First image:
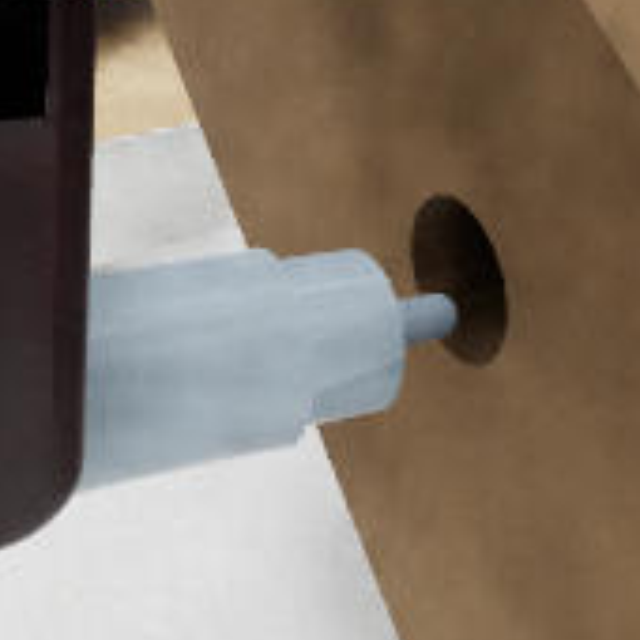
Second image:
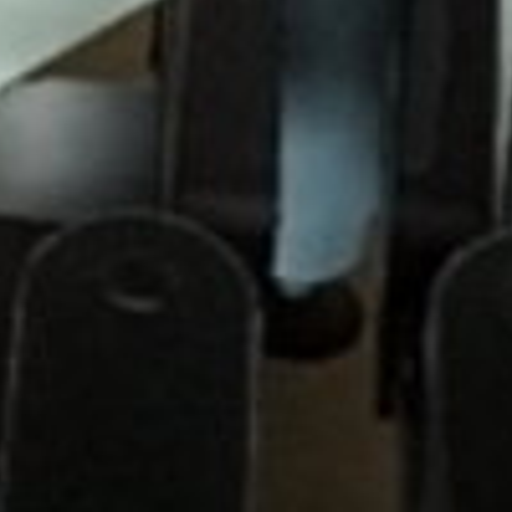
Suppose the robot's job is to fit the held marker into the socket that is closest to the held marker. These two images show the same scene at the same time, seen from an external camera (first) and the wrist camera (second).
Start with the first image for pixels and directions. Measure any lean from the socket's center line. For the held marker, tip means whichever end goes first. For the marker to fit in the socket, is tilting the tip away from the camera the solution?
No
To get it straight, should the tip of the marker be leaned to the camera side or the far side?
Lean it 3.9° to the camera side.
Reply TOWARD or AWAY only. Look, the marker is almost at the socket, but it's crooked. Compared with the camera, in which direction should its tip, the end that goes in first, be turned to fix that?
TOWARD
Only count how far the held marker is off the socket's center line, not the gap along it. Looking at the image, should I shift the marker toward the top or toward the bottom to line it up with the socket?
Shift it toward the top of the image.
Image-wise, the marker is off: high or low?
Low
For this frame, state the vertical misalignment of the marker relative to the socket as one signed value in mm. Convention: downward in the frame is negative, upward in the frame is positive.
-1.9 mm
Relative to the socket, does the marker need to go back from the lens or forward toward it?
Forward toward the lens, 1.0 mm.
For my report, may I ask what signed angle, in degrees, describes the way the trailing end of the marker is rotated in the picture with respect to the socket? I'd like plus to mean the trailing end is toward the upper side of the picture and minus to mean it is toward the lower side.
+4.6°
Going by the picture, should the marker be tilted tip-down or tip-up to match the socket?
tip-up
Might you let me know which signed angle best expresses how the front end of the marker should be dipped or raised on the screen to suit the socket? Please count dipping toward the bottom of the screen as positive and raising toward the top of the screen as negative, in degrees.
-4.6°
